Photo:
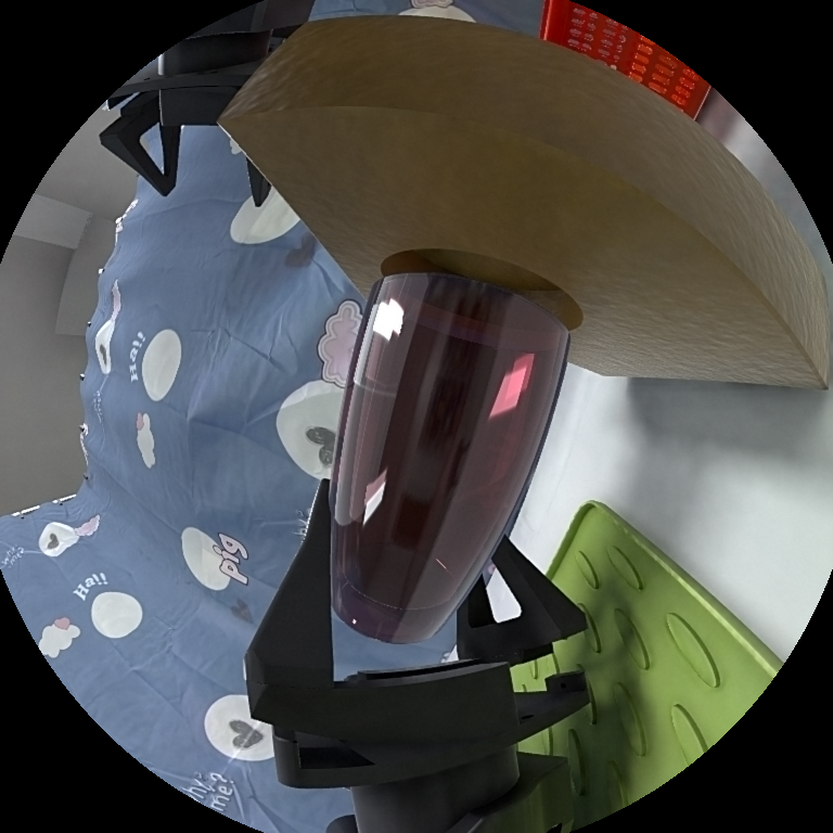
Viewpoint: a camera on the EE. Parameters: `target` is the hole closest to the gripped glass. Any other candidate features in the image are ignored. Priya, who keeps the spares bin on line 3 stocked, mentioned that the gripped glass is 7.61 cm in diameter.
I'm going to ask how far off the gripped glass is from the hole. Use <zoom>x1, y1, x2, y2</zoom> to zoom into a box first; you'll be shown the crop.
<zoom>260, 180, 760, 680</zoom>
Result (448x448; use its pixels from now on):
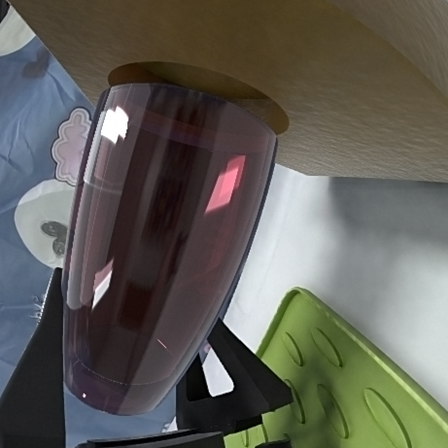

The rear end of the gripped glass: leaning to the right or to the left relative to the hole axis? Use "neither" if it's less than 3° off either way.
neither

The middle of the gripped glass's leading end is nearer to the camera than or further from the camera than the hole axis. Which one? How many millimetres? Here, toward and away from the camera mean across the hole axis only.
further, 1 mm

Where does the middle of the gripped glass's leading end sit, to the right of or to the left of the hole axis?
left

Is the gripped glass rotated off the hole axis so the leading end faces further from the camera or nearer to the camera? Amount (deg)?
further, 4°

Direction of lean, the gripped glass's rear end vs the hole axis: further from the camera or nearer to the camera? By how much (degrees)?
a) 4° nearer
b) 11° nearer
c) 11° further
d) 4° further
a
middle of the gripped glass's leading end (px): (187, 125)
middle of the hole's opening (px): (197, 105)
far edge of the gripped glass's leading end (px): (183, 143)
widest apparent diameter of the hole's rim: 188 px
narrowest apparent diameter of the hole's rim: 57 px
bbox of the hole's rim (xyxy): [108, 61, 289, 136]
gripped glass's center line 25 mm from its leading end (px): (172, 182)
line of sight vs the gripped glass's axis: 73°
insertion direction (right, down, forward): [0.26, -0.96, -0.13]
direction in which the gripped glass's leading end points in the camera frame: [0.26, -0.96, -0.06]

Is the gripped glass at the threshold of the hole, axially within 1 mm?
no
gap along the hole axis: 9 mm
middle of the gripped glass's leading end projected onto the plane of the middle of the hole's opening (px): (192, 105)
